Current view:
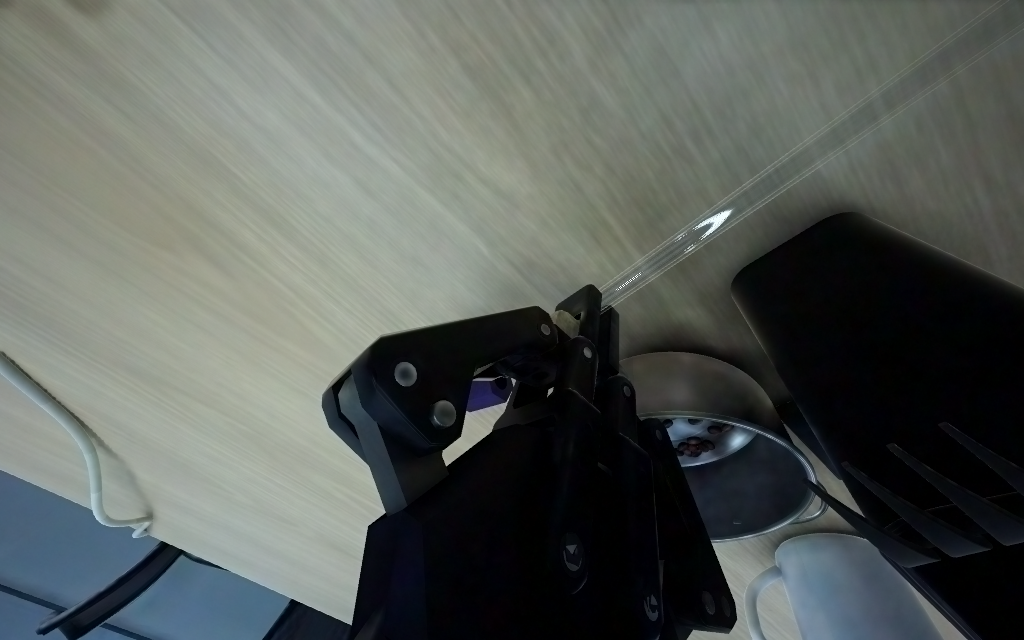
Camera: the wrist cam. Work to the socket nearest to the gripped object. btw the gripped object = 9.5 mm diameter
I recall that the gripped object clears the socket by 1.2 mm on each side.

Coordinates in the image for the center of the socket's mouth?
[500, 378]
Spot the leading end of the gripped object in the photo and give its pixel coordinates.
[502, 370]
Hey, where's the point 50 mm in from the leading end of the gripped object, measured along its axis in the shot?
[578, 316]
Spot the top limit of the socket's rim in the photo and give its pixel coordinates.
[497, 367]
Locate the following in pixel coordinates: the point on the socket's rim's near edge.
[494, 380]
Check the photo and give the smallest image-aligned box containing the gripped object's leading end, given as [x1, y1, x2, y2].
[495, 361, 508, 378]
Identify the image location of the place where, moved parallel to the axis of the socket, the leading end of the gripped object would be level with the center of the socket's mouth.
[495, 372]
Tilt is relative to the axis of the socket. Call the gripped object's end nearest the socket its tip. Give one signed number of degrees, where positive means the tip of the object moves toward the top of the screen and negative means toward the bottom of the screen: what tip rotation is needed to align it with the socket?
13.6
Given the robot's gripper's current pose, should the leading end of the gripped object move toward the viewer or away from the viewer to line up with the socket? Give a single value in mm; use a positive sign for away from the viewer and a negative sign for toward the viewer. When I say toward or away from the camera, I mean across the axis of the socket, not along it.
2.5
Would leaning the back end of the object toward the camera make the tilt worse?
Yes
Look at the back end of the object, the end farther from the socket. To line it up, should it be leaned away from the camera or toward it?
Away
